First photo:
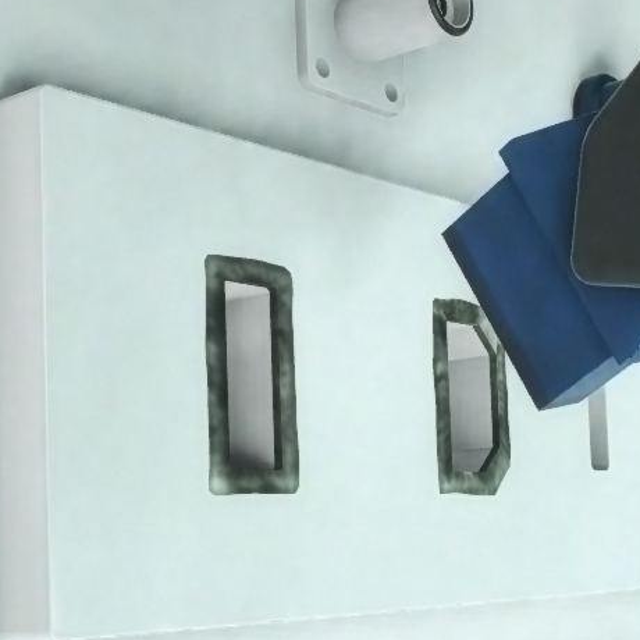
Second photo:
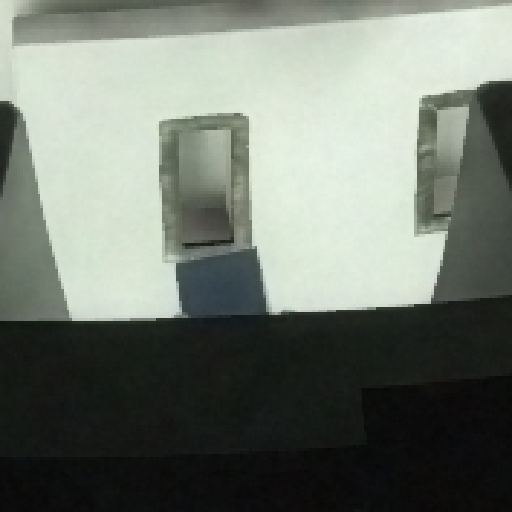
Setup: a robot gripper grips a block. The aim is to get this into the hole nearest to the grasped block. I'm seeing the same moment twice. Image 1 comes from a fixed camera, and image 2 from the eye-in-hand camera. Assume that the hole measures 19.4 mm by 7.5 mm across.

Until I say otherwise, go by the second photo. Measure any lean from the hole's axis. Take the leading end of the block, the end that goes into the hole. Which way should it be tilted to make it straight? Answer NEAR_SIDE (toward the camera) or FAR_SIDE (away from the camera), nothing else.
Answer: NEAR_SIDE
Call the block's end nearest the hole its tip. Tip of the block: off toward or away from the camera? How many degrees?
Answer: Away, 25°
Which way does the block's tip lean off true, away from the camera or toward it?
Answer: Away
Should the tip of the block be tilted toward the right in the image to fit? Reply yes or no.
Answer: no
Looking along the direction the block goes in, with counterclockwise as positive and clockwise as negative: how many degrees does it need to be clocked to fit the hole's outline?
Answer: -10°
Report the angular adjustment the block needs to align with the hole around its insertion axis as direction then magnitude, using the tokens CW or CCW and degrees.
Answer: CW 10
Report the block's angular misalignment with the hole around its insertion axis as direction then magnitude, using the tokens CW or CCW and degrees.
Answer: CCW 10
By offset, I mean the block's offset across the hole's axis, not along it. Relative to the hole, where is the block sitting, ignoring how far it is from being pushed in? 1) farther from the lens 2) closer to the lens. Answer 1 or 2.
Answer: 2
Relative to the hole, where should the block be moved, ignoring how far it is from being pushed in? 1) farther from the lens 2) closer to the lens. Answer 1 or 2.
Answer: 1
